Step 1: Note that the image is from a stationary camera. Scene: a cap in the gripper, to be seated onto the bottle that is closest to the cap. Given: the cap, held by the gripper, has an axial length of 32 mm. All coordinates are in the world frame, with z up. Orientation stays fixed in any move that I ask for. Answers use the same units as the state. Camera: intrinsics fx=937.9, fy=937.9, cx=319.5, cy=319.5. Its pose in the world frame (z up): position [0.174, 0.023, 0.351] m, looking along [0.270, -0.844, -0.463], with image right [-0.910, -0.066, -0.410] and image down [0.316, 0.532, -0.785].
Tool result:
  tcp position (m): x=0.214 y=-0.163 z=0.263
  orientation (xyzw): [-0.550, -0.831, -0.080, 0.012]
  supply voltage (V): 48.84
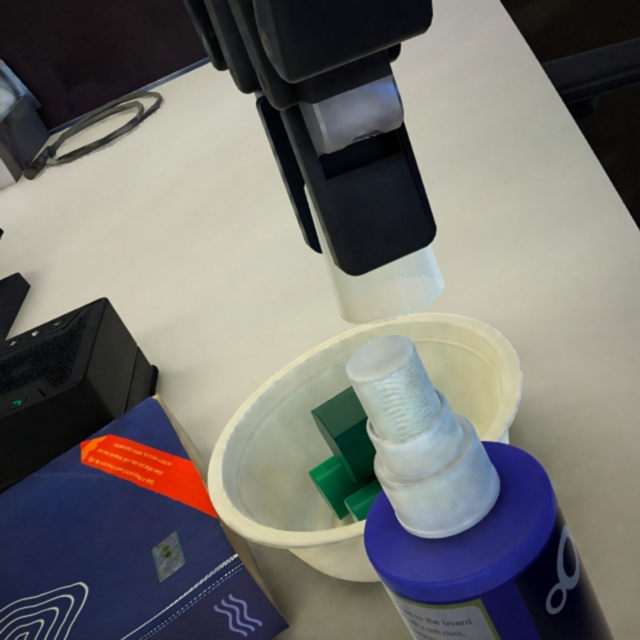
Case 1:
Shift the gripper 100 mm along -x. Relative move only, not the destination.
x=-0.100 y=0.000 z=0.000
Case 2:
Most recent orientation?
[-0.550, -0.831, -0.080, 0.012]
